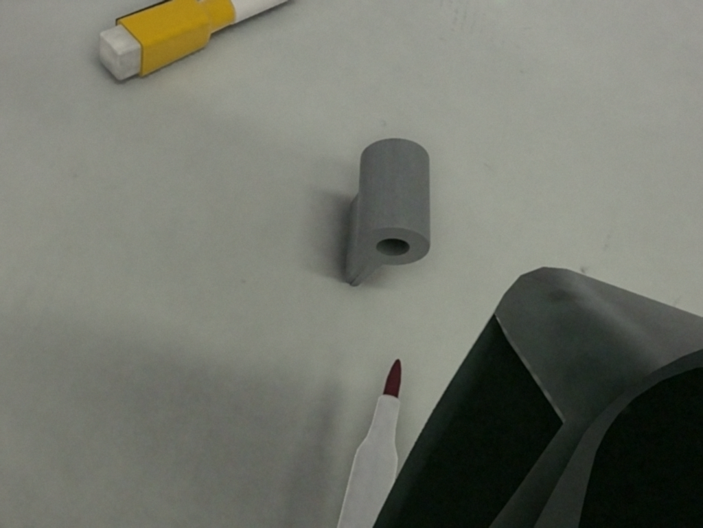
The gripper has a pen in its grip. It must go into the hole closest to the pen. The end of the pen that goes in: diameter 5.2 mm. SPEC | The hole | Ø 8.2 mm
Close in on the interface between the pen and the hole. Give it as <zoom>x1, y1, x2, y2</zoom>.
<zoom>220, 148, 600, 528</zoom>
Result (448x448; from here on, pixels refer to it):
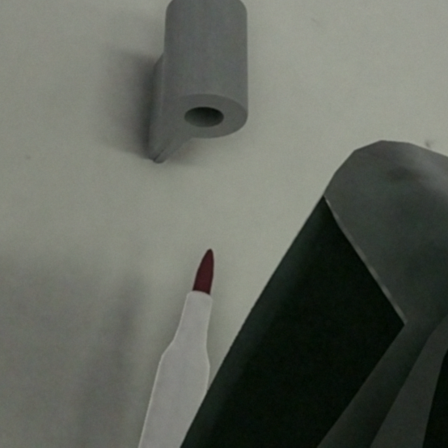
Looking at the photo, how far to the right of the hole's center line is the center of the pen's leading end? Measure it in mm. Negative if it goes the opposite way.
1.7
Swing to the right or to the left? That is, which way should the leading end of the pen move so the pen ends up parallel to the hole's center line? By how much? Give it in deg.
Left, 10.8°
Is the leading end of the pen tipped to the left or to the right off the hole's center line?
Right
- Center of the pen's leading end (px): (210, 248)
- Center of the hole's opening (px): (204, 117)
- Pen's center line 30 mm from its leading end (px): (174, 413)
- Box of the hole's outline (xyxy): [184, 106, 223, 127]
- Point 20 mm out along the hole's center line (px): (202, 206)
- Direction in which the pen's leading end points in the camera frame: [0.24, -0.85, 0.46]
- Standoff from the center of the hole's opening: 28.5 mm
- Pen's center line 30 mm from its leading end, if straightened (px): (208, 417)
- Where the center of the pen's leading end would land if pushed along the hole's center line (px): (212, 117)
